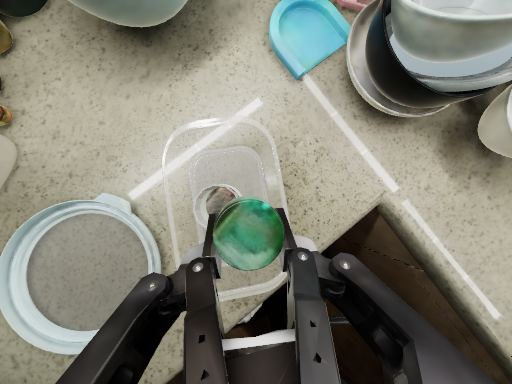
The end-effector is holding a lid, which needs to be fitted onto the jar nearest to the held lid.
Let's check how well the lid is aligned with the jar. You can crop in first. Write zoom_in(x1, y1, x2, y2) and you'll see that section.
zoom_in(180, 100, 350, 270)
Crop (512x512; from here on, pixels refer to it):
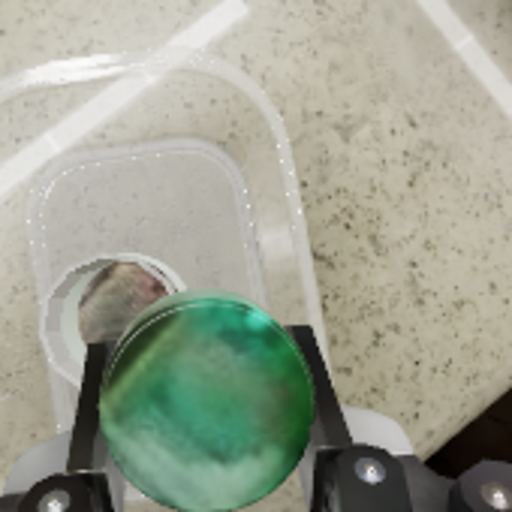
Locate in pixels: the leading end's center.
(205, 382)
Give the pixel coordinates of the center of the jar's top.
(111, 323)
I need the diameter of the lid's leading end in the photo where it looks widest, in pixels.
189 px
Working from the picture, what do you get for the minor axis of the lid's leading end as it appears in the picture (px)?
186 px
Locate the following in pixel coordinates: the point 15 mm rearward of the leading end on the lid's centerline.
(208, 405)
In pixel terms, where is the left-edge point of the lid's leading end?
(108, 384)
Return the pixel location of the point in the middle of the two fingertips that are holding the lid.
(203, 360)
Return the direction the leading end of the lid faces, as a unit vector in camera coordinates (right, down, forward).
[-0.08, -0.08, 0.99]
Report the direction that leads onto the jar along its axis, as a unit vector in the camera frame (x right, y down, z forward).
[-0.06, 0.05, 1.00]
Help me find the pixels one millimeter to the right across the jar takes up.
4.0
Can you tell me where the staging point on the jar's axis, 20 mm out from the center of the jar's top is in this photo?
(95, 327)
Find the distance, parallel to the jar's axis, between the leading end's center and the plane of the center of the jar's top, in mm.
Hard to tell from nearly end-on: about 13 to 28 mm. A side view would help.
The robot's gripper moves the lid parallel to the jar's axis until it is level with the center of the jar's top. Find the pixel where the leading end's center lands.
(204, 371)
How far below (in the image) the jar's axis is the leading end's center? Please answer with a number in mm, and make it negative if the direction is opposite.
12.2
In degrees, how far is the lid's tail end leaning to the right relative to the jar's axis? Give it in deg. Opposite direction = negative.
2
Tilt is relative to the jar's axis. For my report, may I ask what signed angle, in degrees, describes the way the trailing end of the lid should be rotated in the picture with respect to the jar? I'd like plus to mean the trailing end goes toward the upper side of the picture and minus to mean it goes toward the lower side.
+7°
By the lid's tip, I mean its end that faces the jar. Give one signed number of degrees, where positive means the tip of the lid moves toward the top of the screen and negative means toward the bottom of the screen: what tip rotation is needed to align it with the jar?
-7
